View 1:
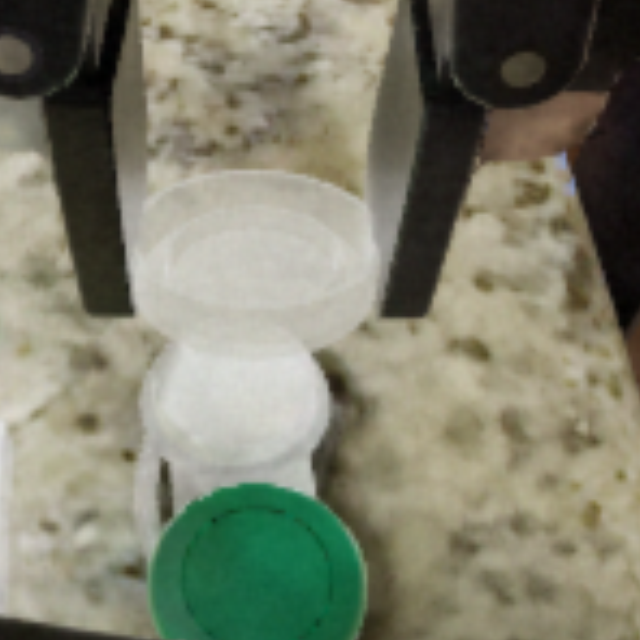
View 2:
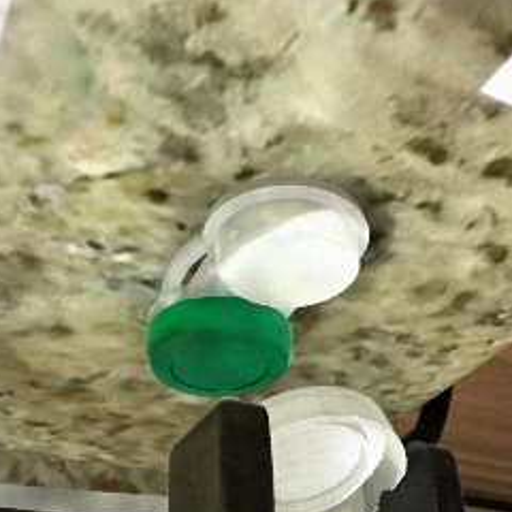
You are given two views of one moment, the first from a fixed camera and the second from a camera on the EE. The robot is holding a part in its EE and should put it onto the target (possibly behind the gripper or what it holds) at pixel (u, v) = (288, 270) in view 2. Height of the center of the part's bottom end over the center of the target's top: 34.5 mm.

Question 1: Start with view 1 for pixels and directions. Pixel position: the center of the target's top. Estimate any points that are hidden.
[235, 379]
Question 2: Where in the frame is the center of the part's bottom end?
[254, 279]
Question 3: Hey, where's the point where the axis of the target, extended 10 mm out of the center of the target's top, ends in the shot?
[235, 347]
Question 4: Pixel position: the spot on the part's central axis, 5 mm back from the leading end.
[255, 245]
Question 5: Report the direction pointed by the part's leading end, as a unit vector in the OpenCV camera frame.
[-0.18, 0.83, 0.53]
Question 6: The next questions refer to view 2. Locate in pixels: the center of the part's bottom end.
[300, 454]
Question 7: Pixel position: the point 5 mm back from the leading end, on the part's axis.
[307, 477]
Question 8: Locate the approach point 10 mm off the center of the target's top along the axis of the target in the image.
[292, 314]
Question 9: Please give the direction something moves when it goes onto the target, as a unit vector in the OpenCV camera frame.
[-0.04, -0.82, 0.58]
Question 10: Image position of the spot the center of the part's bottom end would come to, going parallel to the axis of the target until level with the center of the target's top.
[286, 288]
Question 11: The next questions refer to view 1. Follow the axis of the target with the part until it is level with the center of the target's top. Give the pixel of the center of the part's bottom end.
[250, 407]
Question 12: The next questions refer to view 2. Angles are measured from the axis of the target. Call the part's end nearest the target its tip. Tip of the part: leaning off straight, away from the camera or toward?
Away
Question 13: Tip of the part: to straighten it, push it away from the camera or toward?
Toward
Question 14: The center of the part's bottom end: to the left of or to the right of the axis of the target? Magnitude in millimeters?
0.7 mm left
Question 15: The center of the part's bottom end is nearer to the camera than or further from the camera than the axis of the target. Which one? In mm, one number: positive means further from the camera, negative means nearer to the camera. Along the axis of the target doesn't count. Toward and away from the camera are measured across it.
5.6
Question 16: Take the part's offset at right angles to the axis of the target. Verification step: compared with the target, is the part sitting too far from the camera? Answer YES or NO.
YES
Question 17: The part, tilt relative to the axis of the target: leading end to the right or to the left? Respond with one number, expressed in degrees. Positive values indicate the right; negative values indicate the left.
-11
